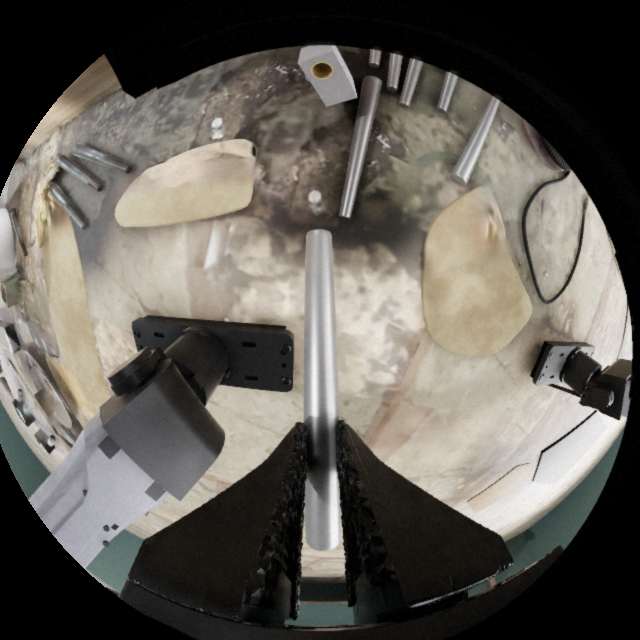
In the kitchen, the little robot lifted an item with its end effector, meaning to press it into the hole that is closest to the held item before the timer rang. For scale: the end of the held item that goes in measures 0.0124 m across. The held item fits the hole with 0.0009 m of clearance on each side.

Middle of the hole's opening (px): x=322, y=70
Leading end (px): x=318, y=233
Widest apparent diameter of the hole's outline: 20 px
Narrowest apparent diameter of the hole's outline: 15 px
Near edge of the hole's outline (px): x=322, y=62
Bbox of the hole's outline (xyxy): [312, 63, 331, 78]
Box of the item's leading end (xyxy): [306, 228, 331, 237]
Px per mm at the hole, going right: 1.4
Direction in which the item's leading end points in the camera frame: [-0.01, -1.00, 0.04]
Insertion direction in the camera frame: [0.00, -0.99, 0.12]
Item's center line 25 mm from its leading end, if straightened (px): x=318, y=291
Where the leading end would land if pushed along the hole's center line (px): x=319, y=80

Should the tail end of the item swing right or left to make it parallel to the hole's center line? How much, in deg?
0.9° left

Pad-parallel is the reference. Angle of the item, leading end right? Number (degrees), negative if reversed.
-0.1

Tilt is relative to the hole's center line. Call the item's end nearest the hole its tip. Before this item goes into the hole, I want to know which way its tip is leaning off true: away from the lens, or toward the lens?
Toward the lens

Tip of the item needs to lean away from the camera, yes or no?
Yes

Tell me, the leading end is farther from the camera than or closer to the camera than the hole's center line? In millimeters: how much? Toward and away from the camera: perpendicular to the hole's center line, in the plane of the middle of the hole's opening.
9.3 mm farther
